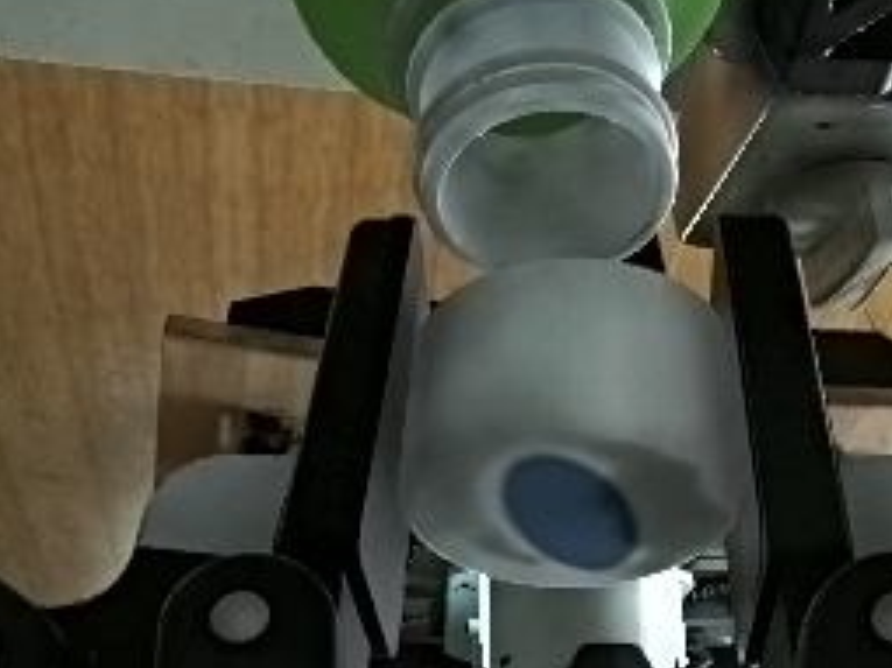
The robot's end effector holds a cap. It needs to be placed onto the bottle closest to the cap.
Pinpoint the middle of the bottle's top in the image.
(551, 199)
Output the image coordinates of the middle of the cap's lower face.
(571, 365)
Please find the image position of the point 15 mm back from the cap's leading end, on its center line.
(571, 498)
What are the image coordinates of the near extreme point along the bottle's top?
(537, 97)
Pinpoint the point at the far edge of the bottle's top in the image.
(562, 285)
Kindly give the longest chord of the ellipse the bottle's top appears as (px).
260 px
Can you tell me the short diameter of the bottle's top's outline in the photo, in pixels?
188 px
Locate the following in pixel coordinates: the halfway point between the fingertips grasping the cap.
(571, 282)
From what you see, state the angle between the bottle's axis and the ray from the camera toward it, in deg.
43°
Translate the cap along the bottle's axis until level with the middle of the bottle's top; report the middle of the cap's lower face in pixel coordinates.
(557, 255)
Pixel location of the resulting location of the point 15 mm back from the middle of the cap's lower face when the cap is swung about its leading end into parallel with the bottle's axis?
(588, 497)
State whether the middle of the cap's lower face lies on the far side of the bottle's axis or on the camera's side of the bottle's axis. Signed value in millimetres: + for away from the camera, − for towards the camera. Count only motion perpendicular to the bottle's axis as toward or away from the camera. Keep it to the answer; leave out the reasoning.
8
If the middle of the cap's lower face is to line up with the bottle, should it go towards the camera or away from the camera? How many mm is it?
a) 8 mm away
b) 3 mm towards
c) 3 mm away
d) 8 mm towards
d
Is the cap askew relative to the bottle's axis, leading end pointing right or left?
right
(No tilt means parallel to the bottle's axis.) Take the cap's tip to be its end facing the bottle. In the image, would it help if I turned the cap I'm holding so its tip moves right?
No
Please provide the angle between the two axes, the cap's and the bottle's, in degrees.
6°
